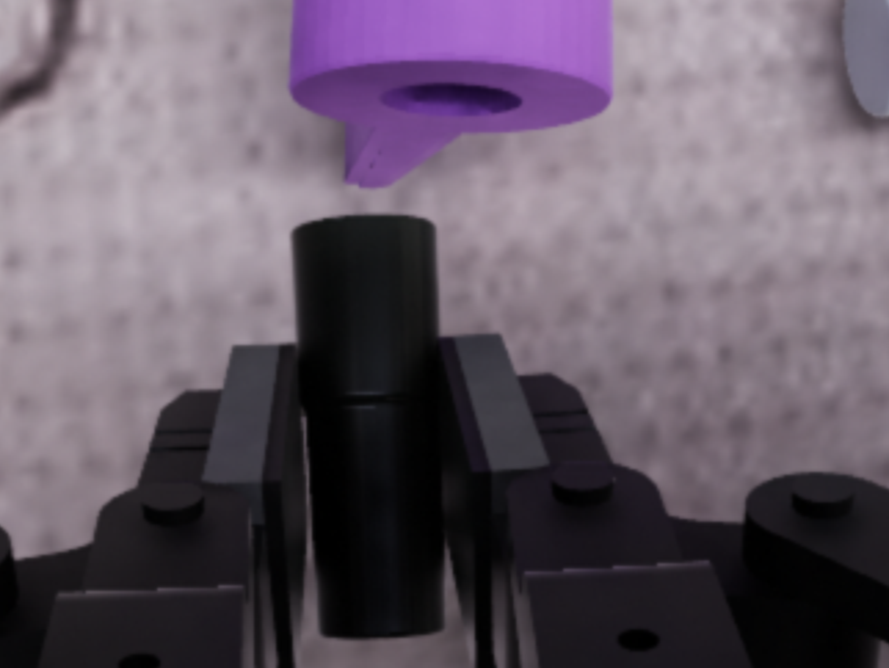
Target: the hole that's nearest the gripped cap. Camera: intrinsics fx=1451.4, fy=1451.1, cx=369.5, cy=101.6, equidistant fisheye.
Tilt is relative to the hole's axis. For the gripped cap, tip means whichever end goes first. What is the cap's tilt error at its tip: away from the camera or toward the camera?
The tip is off by 3.1° away from the camera.
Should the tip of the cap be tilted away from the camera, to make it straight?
No
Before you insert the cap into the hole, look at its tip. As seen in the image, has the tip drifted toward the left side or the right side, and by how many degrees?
The left side, 4.9 degrees
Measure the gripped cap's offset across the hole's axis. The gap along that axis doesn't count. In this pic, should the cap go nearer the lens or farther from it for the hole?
Farther
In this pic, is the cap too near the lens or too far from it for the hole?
Too near
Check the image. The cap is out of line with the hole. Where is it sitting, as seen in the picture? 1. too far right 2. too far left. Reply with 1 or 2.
2
